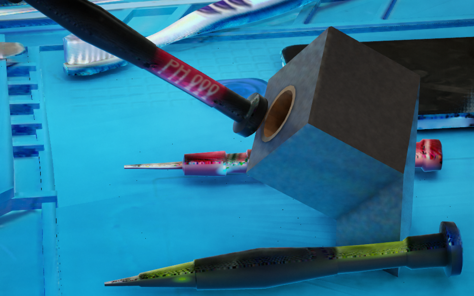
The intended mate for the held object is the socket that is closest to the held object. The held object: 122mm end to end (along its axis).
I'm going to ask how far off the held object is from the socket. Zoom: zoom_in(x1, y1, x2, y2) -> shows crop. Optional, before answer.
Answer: zoom_in(80, 0, 290, 210)
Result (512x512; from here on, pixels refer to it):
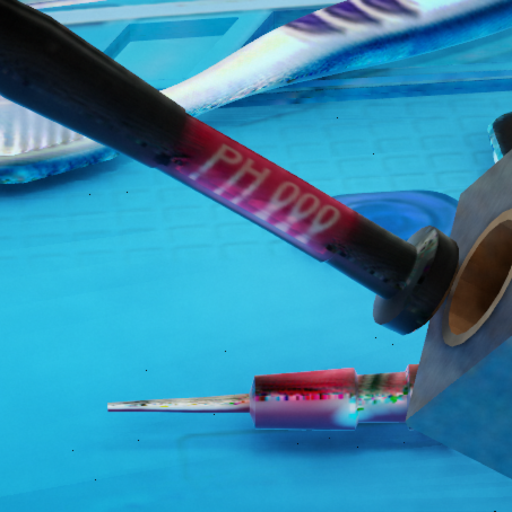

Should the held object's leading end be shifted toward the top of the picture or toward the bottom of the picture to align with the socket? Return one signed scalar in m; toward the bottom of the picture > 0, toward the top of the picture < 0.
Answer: -0.0047

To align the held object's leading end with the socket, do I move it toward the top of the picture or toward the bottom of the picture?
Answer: up

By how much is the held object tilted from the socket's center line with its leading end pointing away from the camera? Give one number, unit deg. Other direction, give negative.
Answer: +2

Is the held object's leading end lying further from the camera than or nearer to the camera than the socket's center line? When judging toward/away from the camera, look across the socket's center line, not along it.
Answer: further

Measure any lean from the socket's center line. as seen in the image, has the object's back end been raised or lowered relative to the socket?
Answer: it's been raised.

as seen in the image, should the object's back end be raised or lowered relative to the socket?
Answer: it should be lowered.

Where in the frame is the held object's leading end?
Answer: (431, 290)

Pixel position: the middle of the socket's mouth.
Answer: (483, 276)

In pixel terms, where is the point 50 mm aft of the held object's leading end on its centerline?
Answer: (114, 103)

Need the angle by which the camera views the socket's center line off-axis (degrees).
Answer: 71°

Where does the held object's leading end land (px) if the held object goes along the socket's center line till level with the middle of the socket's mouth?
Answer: (450, 300)

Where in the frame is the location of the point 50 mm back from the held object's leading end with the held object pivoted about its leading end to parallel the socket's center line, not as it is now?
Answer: (102, 117)

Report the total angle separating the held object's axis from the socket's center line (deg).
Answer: 3°
